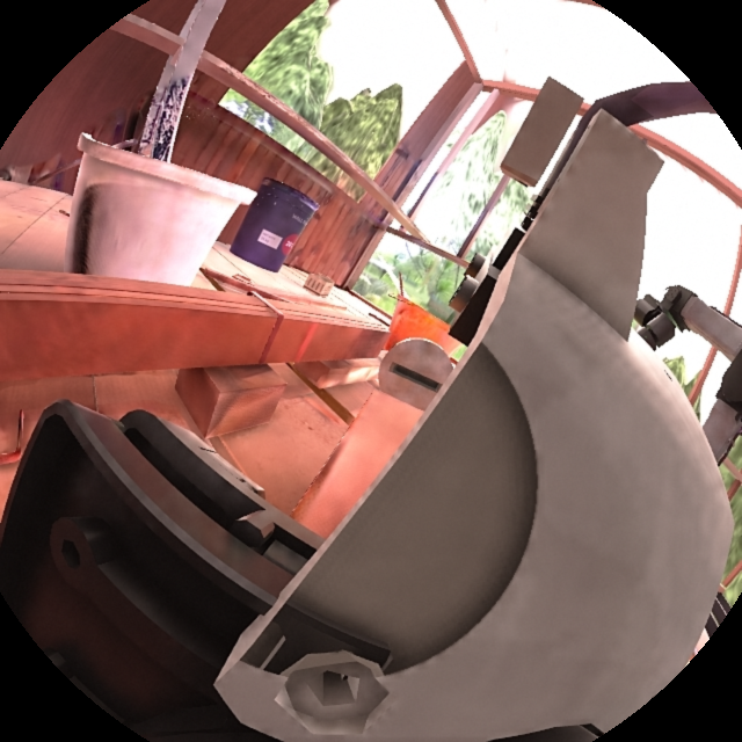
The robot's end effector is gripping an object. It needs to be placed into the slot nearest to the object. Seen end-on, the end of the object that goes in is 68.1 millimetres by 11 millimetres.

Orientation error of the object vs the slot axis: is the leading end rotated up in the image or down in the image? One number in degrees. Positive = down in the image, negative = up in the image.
-3.3

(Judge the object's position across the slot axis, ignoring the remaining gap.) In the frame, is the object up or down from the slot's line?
It's up from the line in the frame.

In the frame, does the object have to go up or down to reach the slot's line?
It has to go down in the frame.

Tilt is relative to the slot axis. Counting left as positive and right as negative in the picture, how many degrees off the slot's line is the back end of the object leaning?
2.6°
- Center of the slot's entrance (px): [416, 377]
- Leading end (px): [407, 410]
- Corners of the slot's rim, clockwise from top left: [395, 363], [440, 384], [436, 391], [392, 371]
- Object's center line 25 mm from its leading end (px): [404, 422]
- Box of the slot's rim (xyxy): [392, 363, 440, 391]
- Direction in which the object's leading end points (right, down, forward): [0.21, -0.26, 0.94]
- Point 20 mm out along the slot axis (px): [416, 381]

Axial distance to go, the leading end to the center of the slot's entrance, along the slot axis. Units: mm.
Hard to tell from nearly end-on: about 136 to 180 mm. A side view would settle it.
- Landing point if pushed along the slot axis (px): [413, 370]
